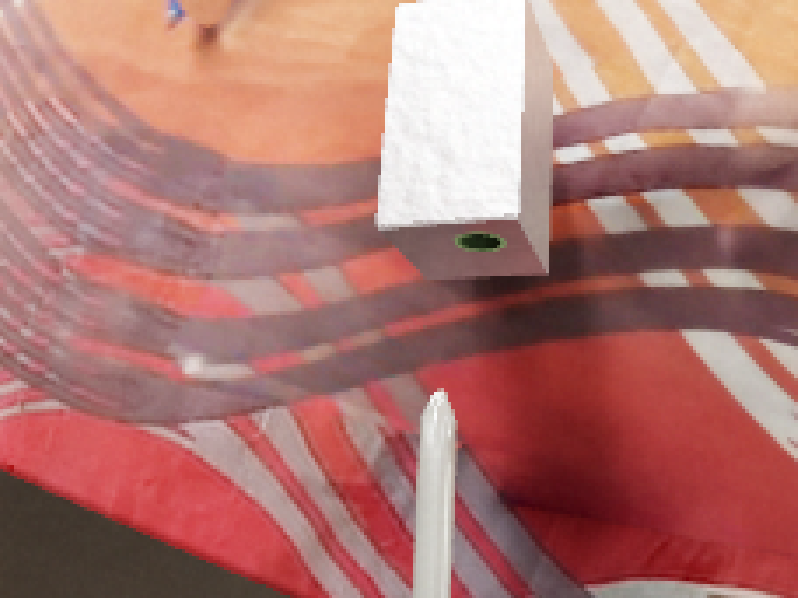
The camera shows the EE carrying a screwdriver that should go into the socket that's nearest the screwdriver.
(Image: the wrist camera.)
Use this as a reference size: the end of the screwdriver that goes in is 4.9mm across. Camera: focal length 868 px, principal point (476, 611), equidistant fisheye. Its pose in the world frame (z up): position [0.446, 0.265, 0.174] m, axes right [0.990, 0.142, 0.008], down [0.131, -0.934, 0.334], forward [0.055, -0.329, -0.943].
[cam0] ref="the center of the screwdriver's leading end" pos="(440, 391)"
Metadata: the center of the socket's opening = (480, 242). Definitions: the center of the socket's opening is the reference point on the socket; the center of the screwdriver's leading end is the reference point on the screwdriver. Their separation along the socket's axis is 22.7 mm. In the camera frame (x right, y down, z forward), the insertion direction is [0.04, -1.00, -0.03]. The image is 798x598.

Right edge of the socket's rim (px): (501, 243)
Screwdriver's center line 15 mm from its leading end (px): (435, 506)
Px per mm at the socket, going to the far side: 2.7
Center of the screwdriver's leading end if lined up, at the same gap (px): (473, 398)
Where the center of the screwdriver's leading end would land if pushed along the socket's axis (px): (449, 230)

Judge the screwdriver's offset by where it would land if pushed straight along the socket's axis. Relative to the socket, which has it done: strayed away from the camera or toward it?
toward

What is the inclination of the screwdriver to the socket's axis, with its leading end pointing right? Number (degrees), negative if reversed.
-0.1

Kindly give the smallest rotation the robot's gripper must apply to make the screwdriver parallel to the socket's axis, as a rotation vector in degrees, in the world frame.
[0, 0, 0]

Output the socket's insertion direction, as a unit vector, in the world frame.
[-0.09, 0.95, -0.30]

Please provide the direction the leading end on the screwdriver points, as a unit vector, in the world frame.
[-0.09, 0.95, -0.30]

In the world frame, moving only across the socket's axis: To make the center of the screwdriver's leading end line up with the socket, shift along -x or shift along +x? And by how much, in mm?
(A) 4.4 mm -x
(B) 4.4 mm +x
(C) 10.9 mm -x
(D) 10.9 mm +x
B
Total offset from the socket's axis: 5.7 mm
